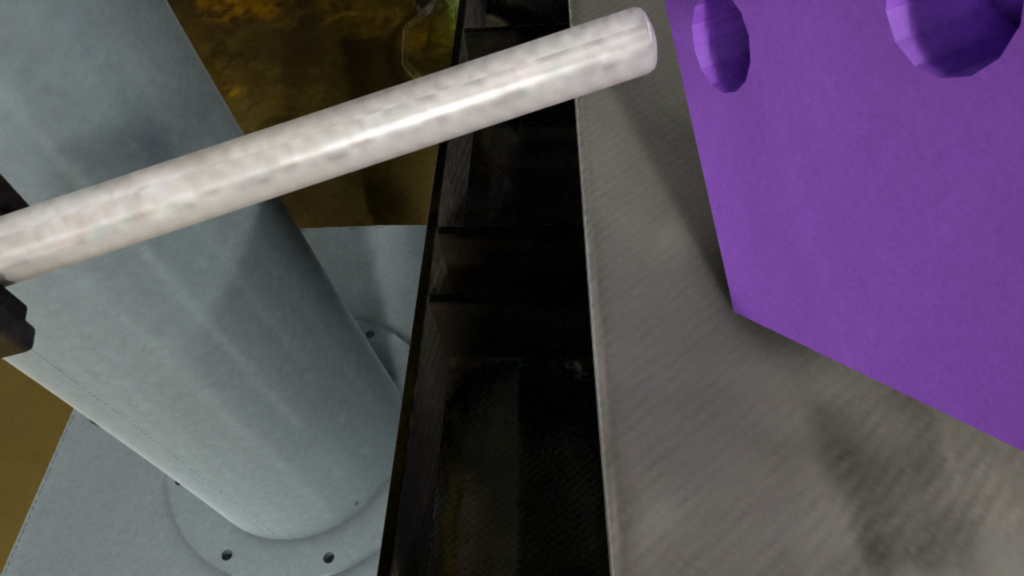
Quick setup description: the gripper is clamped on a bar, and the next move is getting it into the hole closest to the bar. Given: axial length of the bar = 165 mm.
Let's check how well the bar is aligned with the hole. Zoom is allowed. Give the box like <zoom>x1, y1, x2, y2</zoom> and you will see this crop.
<zoom>380, 0, 800, 420</zoom>
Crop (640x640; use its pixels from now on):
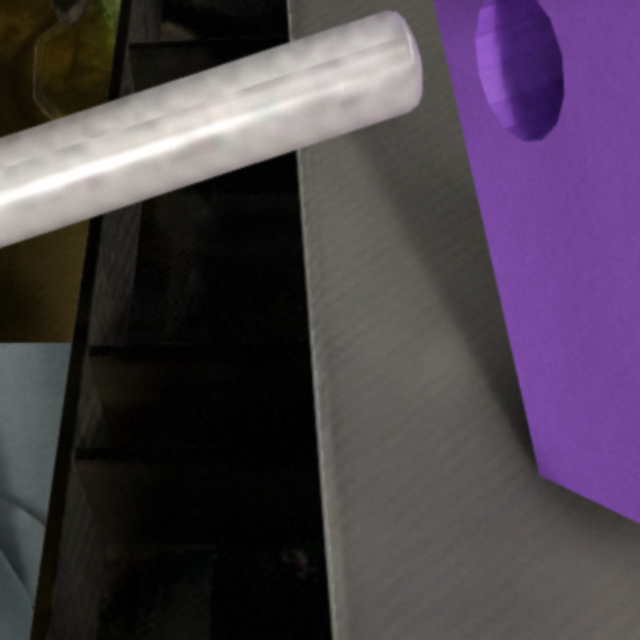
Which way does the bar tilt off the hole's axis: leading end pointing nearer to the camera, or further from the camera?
Nearer
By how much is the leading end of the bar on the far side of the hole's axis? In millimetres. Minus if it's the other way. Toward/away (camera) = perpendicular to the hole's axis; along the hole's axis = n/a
-3.4
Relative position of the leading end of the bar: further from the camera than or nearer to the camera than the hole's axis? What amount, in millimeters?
Nearer, 3.4 mm
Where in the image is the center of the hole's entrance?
(517, 65)
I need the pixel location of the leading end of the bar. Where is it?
(409, 58)
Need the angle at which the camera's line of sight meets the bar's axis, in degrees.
72.5 degrees
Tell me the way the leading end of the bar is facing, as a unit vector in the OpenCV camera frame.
[0.95, -0.31, 0.02]
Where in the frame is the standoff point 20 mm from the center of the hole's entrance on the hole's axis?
(332, 130)
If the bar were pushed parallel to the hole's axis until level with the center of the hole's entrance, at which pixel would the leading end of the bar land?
(526, 18)
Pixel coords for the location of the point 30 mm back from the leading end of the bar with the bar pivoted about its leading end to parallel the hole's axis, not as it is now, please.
(101, 163)
